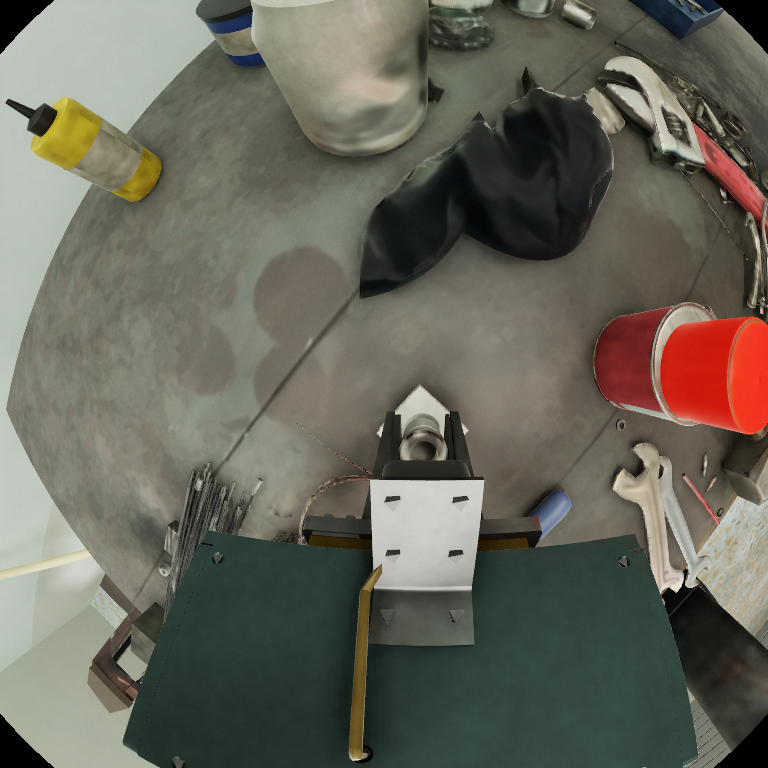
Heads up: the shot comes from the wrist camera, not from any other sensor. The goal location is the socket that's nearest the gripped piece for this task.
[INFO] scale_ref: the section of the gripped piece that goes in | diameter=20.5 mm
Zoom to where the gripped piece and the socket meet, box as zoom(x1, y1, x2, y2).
zoom(370, 370, 470, 470)
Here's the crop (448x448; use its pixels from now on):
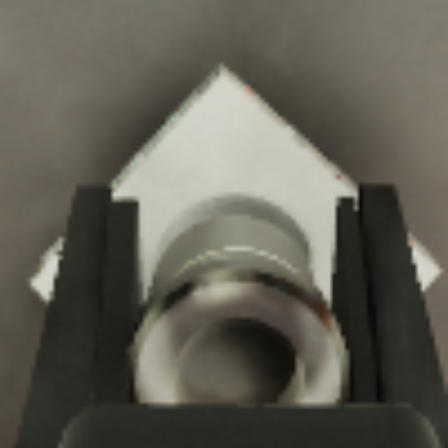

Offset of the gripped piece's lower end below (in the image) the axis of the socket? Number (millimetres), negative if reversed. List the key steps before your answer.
Leading end at [232, 296], socket at [233, 274]
Gap along the axis ≈ 30.0 mm
Pushed straight in, it lands at [229, 251]
Its miss has a component of 23.2 px up in the image
Scale that way ≈ 6.85 px/mm
Offset = 23.2 / 6.85 = 3.4 mm
=> -3.4

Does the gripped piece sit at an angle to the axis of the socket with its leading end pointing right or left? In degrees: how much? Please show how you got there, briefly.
Leading end at [232, 296]
30 mm back along its center line: [238, 348]
If it were straight, that would be at [236, 357]
The difference has a component of 1.4 px right
At about 9.51 px/mm, that's 1.4 / 9.51 = 0.1 mm
Its rear end leans asin(0.1 / 30) = 0° that way
=> 0°
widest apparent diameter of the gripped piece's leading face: 165 px
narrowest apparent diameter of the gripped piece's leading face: 160 px
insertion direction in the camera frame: [0.09, -0.07, 0.99]
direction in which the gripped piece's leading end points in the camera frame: [0.09, -0.03, 1.00]
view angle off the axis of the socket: 12°
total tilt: 2°
